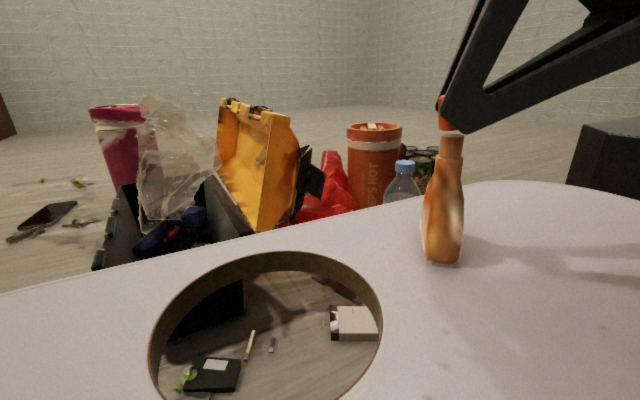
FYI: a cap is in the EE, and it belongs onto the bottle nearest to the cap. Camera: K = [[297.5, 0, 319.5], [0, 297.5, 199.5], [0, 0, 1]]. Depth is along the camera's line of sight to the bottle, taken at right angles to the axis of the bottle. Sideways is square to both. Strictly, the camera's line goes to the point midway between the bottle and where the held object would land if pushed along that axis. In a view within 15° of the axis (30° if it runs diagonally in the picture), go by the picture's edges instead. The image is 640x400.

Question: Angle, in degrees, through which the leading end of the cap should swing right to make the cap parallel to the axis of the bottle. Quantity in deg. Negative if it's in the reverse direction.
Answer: -8.0
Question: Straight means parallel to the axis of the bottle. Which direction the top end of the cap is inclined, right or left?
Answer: It is inclined to the left.
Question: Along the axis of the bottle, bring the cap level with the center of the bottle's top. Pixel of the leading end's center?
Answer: (453, 137)
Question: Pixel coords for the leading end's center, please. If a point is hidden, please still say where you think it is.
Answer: (454, 128)
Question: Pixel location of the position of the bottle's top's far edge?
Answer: (452, 133)
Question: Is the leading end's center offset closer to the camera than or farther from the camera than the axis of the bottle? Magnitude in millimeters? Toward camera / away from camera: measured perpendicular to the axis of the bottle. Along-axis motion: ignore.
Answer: Unclear from this view: somewhere between 9.0 mm closer and 1.0 mm farther. I'd look again from closer, or from another side.
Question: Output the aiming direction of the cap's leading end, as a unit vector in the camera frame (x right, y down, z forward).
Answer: [0.17, 0.91, 0.36]
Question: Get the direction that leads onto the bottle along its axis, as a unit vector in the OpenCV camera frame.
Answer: [0.03, 0.92, 0.38]
